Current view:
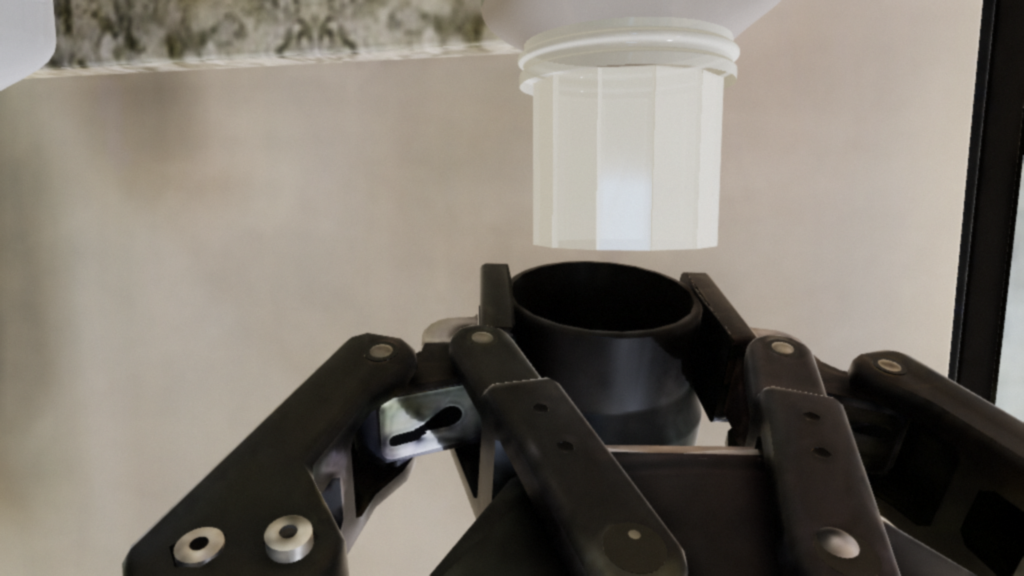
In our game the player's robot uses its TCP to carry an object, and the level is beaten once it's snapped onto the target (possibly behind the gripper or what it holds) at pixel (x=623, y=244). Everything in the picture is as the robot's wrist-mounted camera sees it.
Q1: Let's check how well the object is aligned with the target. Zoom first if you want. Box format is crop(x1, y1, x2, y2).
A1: crop(400, 190, 760, 550)
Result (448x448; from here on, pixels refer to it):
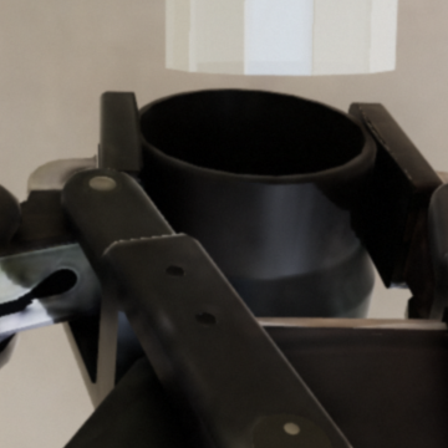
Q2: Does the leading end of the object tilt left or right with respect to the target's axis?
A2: right
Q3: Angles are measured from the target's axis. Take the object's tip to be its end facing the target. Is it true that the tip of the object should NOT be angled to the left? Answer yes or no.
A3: no
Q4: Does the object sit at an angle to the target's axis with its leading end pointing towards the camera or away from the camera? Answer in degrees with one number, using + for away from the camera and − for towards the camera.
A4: -14
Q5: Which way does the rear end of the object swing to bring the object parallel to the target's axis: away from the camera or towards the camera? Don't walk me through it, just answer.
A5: towards
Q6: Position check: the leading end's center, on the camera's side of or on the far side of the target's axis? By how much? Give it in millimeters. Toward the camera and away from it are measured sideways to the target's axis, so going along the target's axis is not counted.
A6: Unclear from this view: somewhere between 4.0 mm to the camera's side and 11.0 mm to the far side. I'd look again from closer, or from another side.
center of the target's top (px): x=277, y=67
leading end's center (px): x=250, y=127
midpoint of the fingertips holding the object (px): x=237, y=134
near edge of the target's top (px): x=279, y=75
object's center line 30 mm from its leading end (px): x=239, y=262
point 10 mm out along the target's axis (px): x=276, y=121
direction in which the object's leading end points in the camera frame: [0.02, -0.93, -0.37]
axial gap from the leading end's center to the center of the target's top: 11.6 mm
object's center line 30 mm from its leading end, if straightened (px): x=247, y=278
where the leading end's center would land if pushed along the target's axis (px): x=251, y=66
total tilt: 14°
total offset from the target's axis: 5.7 mm
